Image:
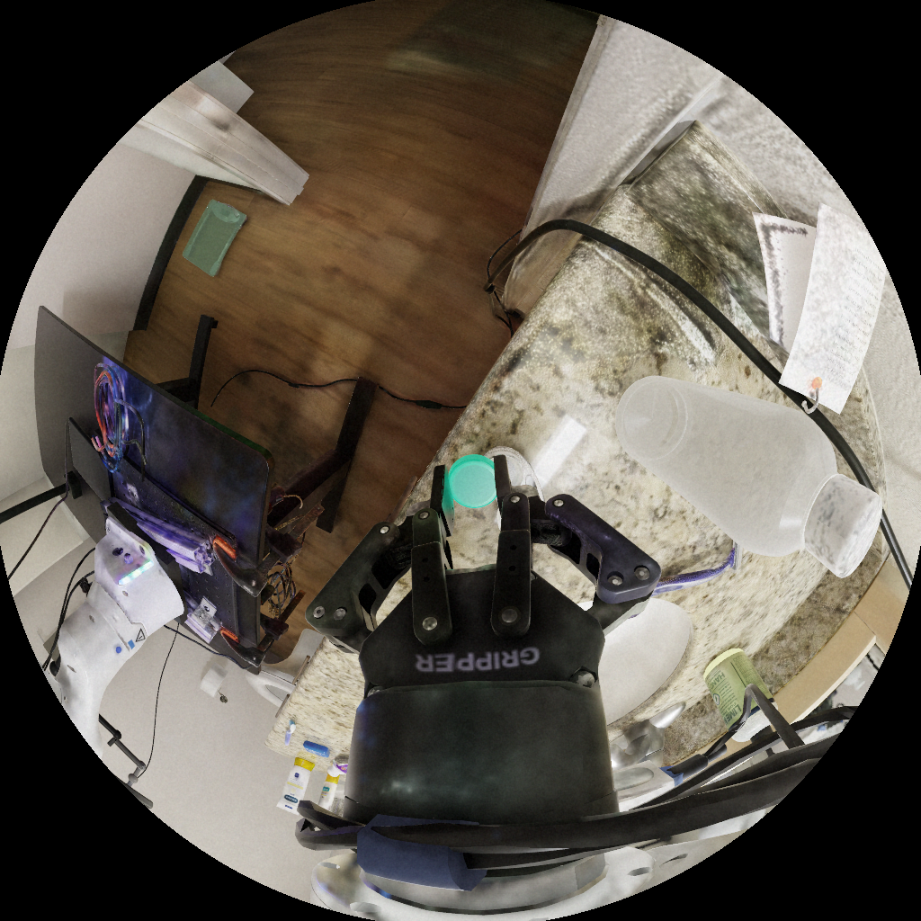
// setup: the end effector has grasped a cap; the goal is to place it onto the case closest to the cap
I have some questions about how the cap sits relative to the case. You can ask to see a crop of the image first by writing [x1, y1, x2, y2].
[380, 350, 580, 550]
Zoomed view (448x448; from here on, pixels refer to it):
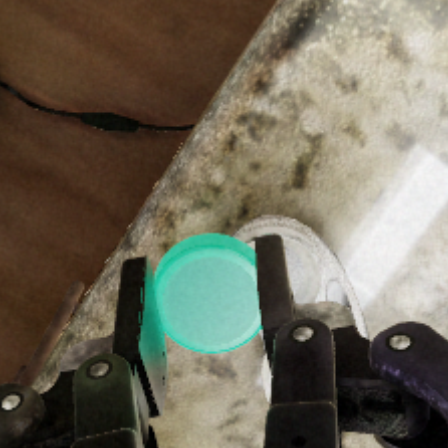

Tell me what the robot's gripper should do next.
Move the cap 17 mm right. Then guide it straight on.
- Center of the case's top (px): (274, 281)
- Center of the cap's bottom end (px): (211, 289)
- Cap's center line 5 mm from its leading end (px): (211, 296)
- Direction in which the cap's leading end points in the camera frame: [0.06, -0.33, 0.94]
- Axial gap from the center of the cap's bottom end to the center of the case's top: 5 mm
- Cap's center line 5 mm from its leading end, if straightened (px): (211, 296)
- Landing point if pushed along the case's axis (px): (212, 282)
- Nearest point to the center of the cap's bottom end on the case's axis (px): (275, 287)
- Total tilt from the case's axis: 0°
